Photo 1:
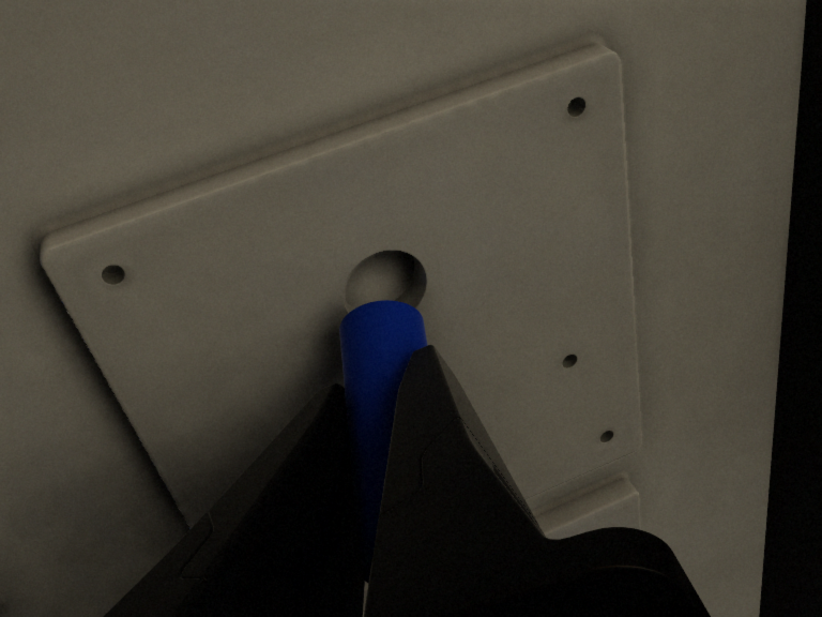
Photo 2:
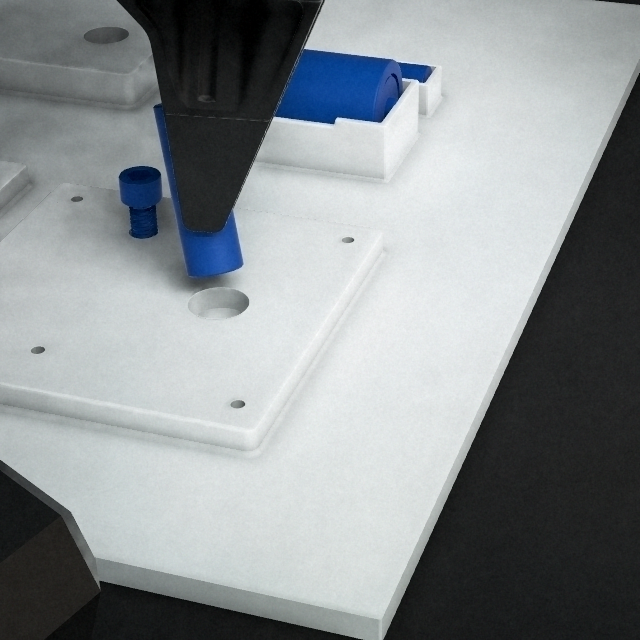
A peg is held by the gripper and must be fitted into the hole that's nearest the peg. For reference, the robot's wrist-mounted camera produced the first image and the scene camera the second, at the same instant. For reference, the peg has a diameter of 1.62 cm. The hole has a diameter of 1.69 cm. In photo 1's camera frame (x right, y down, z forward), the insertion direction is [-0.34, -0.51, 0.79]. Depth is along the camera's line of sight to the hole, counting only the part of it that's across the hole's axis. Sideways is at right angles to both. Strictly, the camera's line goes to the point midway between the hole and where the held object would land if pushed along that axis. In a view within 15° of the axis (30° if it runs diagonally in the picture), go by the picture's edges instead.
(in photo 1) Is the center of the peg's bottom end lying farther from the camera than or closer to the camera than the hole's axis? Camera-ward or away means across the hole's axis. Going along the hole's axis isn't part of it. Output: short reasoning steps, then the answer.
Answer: Photo 1: leading end at (381,325), hole at (385,289)
Photo 2: leading end at (215,270), hole at (218,302)
Let g be the gap along the axis, d the offset away from photo 1's camera, and s the offset to the right in photo 1
s ≈ -4.3 mm
In photo 1 it looks 5.4 mm out along the axis: 0.59 g + 0.81 d + 0.02 s = 5.4
In photo 2 it looks 9.0 mm out along the axis: 0.86 g + 0.1 d - 0.51 s = 9.0
Solving: g = 7.8 mm, d = 1.1 mm
Answer: farther

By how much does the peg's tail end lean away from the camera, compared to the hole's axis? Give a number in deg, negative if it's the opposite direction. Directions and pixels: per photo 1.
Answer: 12

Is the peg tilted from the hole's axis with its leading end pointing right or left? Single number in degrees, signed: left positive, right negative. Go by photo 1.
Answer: -18
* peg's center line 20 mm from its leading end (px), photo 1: (392,414)
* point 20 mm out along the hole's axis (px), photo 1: (420,344)
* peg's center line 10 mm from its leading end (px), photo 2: (209,236)
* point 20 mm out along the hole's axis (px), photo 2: (214,240)
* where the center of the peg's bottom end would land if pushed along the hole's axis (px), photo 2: (217,294)
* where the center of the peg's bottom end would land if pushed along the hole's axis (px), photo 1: (369,304)

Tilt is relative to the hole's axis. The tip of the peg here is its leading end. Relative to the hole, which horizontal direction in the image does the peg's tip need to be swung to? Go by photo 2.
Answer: Left
